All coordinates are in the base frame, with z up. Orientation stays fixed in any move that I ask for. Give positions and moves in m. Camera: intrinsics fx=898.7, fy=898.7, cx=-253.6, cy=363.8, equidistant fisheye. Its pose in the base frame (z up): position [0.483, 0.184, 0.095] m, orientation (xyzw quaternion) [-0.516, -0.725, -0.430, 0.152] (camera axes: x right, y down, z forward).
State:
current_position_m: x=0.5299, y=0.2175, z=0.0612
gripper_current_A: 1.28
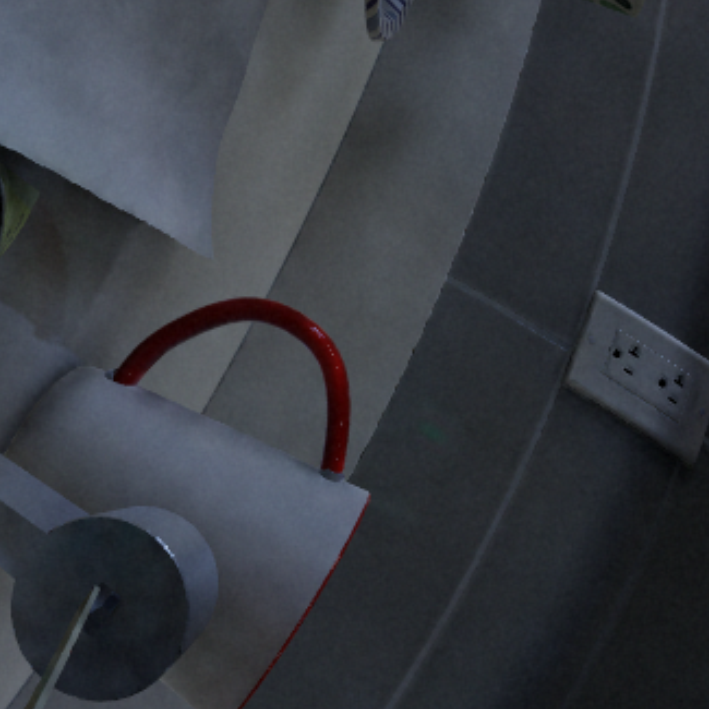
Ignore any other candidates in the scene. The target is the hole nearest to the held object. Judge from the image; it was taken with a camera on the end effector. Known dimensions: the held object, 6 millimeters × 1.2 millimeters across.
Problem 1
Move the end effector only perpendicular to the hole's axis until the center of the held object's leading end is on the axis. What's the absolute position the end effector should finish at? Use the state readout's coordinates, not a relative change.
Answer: x=0.5318, y=0.2175, z=0.0636
